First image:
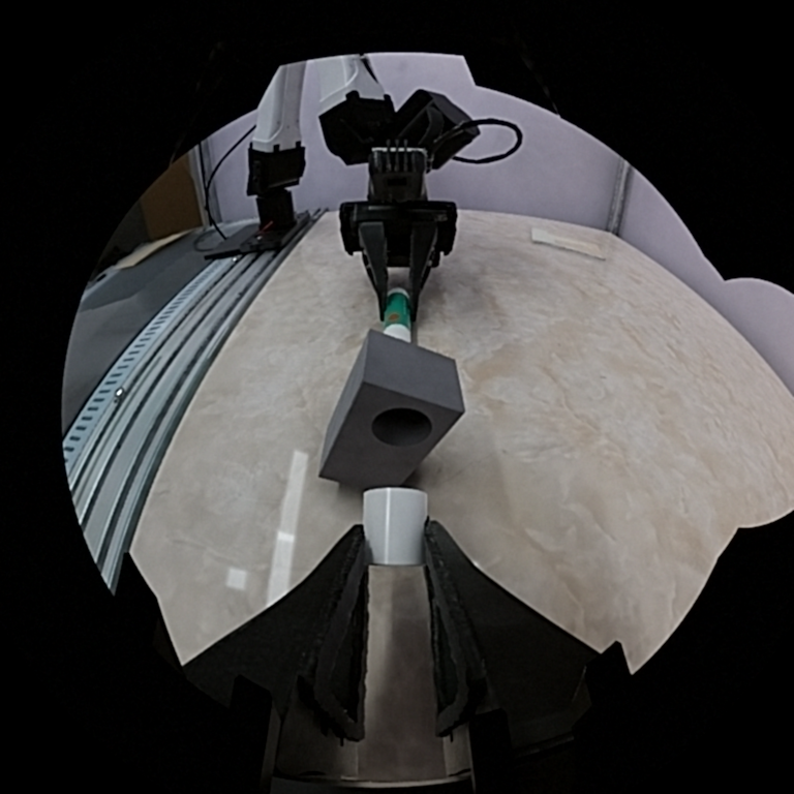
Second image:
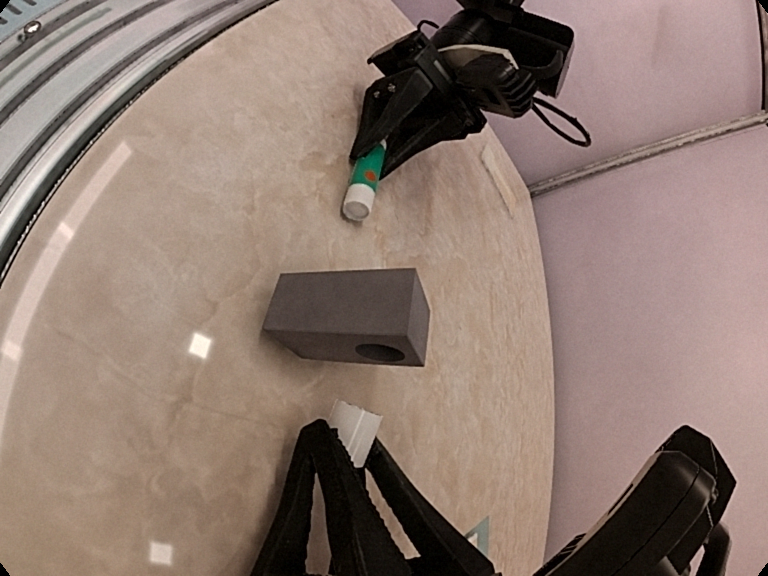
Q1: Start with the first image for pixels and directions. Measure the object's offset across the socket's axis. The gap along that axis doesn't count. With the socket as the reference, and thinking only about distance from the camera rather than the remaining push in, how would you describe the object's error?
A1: Further from the camera than the target
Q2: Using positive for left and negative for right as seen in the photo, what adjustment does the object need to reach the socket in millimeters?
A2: -1.9 mm
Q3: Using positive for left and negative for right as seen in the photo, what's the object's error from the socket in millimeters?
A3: +1.9 mm
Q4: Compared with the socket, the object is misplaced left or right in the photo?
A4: Left
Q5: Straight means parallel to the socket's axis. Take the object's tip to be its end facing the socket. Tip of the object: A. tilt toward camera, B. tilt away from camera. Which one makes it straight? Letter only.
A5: B
